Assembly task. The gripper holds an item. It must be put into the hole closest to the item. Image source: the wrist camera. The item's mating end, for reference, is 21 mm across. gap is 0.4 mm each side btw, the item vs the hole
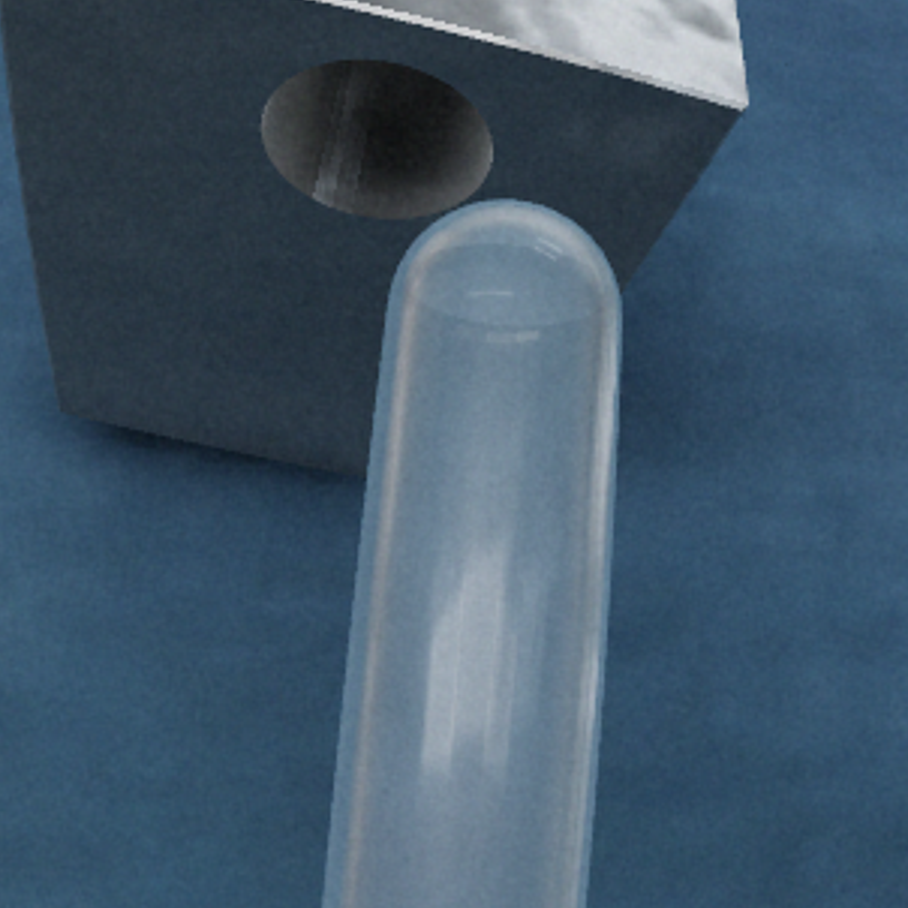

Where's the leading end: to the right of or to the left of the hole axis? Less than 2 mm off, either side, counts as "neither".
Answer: Right
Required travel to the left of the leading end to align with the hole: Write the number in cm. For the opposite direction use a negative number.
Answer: 1.35
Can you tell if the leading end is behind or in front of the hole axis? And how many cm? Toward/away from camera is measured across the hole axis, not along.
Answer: Behind, 0.26 cm
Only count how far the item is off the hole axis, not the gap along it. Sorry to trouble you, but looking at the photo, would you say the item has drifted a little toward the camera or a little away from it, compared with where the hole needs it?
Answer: away
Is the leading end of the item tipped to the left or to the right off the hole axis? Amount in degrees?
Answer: Left, 1 degree
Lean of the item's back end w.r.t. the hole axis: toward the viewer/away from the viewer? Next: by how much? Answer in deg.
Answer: Away, 12 degrees
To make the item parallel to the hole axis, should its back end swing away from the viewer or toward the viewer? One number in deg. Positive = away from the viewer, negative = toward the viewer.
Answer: -12
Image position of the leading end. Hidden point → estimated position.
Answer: (512, 212)
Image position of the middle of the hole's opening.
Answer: (375, 145)
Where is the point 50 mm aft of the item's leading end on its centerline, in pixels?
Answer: (466, 771)
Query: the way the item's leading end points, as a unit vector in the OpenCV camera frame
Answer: [0.09, -0.92, 0.38]
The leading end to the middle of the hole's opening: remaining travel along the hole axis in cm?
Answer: 0.37 cm
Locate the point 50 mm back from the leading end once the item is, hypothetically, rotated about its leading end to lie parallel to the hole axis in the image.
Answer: (463, 764)
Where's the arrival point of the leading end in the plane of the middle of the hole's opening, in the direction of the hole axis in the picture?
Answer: (514, 182)
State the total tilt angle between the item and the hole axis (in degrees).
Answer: 12 degrees
